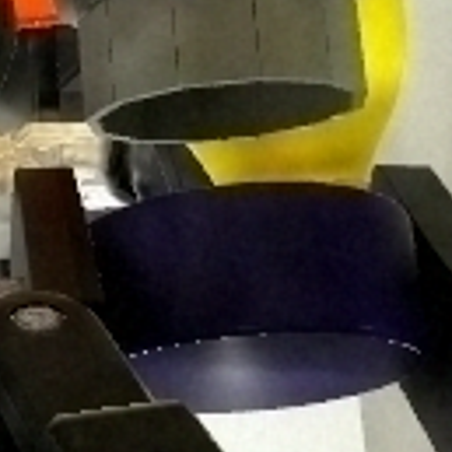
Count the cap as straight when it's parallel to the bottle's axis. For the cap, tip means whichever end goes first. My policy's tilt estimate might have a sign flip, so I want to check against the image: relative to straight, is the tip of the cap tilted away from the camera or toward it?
The tip is tilted away from the camera.
